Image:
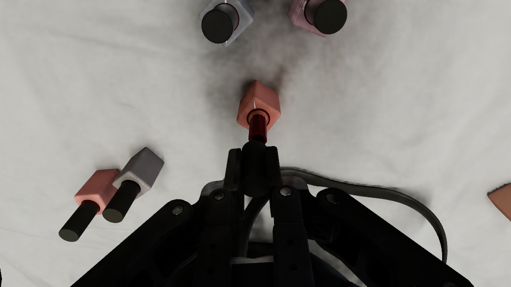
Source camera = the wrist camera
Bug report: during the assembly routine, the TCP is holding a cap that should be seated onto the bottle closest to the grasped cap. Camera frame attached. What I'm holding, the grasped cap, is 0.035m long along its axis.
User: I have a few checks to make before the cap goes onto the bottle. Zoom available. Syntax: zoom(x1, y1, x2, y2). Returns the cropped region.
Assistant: zoom(220, 90, 320, 190)
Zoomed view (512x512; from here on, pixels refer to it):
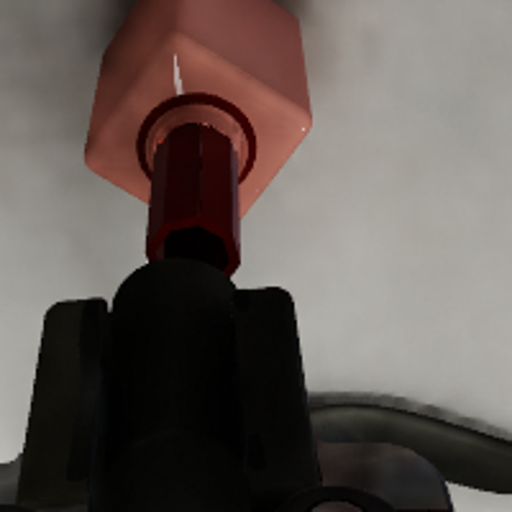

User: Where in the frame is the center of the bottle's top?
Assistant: x=192, y=257

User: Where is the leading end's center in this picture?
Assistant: x=177, y=313

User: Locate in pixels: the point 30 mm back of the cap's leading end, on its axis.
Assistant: x=176, y=466

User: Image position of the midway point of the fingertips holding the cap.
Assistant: x=175, y=359

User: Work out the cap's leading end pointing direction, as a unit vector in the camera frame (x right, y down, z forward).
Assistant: [0.00, -0.53, 0.85]

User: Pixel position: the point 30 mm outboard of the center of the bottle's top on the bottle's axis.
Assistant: x=188, y=393

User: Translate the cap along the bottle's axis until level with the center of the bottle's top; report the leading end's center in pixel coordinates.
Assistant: x=179, y=271

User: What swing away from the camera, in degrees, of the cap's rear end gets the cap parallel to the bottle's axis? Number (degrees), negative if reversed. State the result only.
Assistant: 0

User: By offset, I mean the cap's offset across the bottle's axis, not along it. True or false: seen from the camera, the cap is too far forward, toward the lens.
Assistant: False

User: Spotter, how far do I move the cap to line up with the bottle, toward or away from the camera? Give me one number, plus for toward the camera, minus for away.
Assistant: +2 mm
